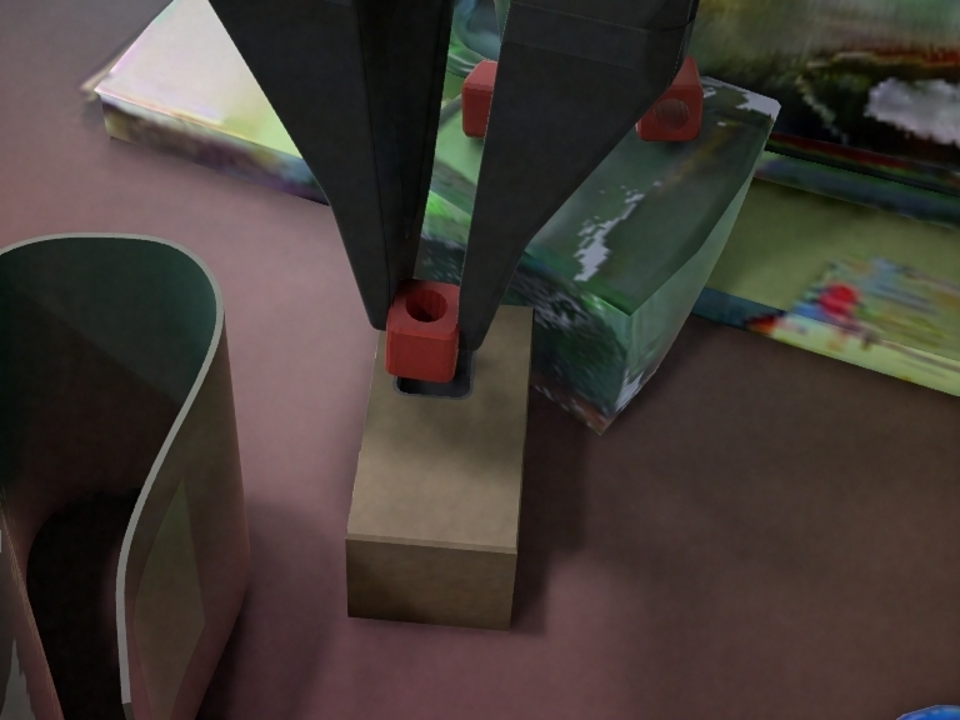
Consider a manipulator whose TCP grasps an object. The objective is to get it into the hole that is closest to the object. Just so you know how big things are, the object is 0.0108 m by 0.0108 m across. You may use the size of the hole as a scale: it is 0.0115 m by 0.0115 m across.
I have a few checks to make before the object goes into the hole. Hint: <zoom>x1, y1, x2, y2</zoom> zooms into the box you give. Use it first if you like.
<zoom>340, 270, 510, 440</zoom>
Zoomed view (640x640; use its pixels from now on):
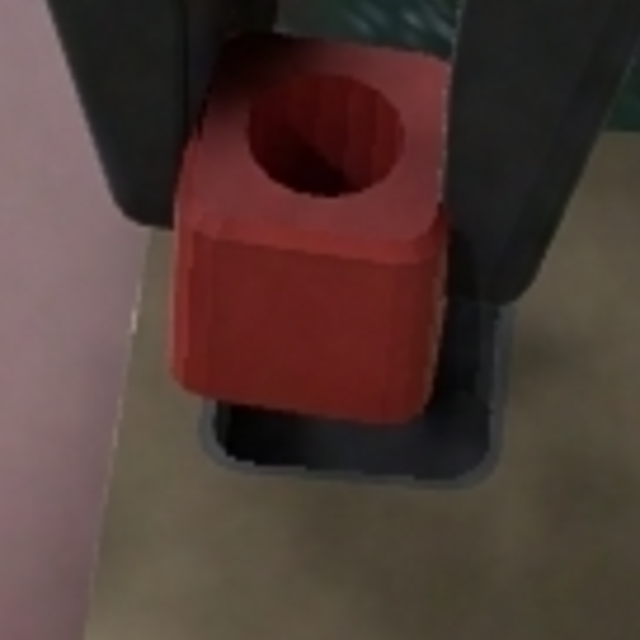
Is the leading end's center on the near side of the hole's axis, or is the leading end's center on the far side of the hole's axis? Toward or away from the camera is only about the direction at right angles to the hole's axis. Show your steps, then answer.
Leading end at (311, 317), hole at (358, 368)
Gap along the axis ≈ 4.8 mm
Pushed straight in, it lands at (309, 395)
Its miss has a component of 27.6 px to the near side
Scale that way ≈ 17.73 px/mm
Offset = 27.6 / 17.73 = 1.6 mm
So: Near side
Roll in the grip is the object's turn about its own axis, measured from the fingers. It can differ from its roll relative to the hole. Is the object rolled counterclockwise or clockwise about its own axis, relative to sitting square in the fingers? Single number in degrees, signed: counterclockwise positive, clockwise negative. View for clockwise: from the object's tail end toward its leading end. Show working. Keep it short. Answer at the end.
Across its leading end, its midline runs from (181, 298) to (440, 336)
Square in the fingers, that would run from (184, 287) to (437, 347)
So it's rolled about 6° counterclockwise
So: 6
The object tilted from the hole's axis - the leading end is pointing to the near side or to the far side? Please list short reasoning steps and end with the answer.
If it were straight, the object would be seen about 42° from end-on
It's seen about 37° from end-on
Its tail end leans 42 - 37 = 5° to the near side, so its leading end points to the far side
So: Far side
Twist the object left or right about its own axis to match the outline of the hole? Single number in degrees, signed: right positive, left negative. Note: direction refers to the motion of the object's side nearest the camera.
2
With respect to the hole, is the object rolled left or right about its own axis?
Left
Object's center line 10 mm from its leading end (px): (323, 166)
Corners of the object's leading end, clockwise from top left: (202, 198), (457, 235), (423, 440), (161, 402)
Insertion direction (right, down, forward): [-0.04, 0.67, 0.74]
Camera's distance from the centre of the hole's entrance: 25.0 cm
